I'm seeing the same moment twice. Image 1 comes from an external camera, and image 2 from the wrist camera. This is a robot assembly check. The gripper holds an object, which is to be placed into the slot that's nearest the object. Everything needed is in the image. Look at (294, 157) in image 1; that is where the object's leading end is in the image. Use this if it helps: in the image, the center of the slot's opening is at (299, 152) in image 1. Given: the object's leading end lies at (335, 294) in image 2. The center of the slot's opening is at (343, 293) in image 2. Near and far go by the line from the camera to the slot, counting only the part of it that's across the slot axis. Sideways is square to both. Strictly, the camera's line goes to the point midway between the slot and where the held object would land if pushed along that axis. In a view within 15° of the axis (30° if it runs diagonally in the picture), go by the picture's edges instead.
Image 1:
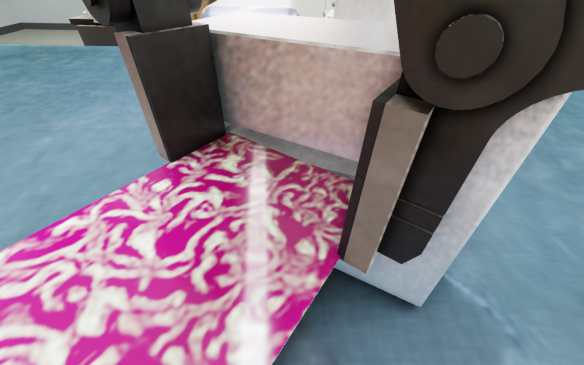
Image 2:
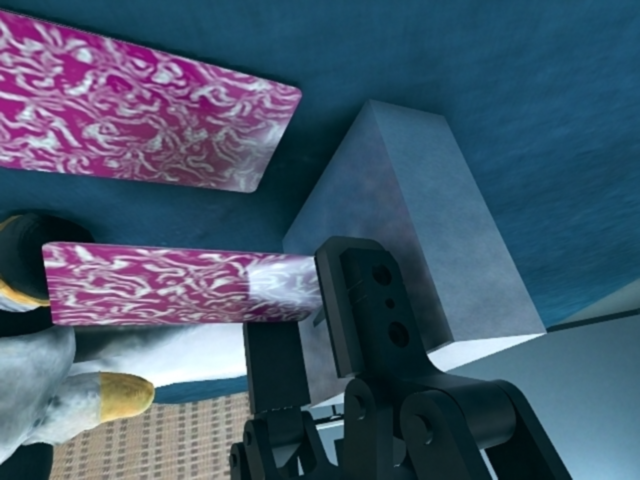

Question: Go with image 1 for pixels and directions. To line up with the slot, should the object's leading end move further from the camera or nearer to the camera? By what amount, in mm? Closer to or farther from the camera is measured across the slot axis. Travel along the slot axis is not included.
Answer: 0 mm

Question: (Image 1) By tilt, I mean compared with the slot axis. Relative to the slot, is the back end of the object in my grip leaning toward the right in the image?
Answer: No
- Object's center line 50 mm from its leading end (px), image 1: (147, 276)
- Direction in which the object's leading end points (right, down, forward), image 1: [0.57, -0.52, 0.63]
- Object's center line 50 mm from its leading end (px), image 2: (198, 292)
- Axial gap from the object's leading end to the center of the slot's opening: 3 mm
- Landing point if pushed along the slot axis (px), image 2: (343, 293)
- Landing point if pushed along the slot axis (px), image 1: (299, 152)
